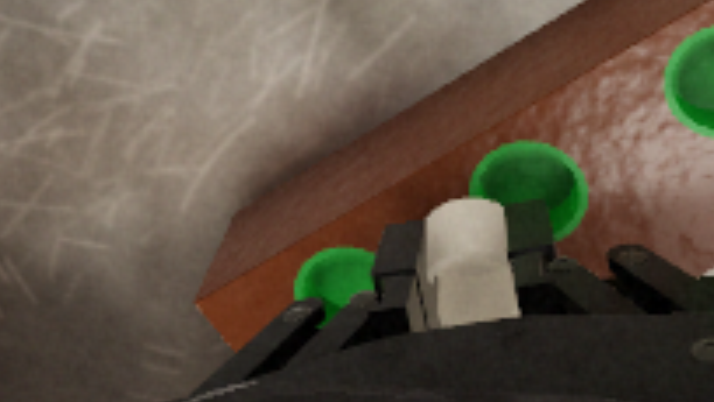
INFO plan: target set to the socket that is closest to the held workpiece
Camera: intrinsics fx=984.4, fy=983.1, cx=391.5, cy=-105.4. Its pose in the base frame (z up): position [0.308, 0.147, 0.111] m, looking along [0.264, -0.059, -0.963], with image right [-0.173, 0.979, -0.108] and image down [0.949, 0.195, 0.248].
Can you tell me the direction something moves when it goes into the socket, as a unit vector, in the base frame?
[0.00, 0.00, -1.00]

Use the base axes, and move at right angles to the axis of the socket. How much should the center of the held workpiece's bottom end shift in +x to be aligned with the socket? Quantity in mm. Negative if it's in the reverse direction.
-4

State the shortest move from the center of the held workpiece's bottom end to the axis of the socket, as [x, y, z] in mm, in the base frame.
[-4.5, 10.0, 0.0]

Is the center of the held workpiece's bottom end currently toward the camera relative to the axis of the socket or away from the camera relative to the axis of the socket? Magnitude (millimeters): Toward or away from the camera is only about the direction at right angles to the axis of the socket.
2 mm away

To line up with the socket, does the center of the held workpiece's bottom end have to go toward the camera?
yes

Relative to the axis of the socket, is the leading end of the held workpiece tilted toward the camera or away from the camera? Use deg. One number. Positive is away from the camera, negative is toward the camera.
-8.5

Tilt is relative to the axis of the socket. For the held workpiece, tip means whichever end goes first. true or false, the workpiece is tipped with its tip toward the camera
true

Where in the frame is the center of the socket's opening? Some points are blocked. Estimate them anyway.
[528, 194]

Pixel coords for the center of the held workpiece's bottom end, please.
[470, 235]

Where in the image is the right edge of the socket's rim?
[580, 196]

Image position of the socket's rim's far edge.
[527, 239]

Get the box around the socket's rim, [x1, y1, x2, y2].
[477, 149, 579, 239]

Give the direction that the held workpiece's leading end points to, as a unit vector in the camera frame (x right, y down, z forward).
[0.02, -0.39, 0.92]

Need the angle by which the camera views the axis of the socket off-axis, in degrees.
31.2

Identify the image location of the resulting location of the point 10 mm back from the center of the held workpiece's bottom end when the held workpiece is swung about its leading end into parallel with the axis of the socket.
[468, 269]

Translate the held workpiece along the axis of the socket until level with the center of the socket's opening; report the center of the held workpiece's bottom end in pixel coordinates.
[472, 204]
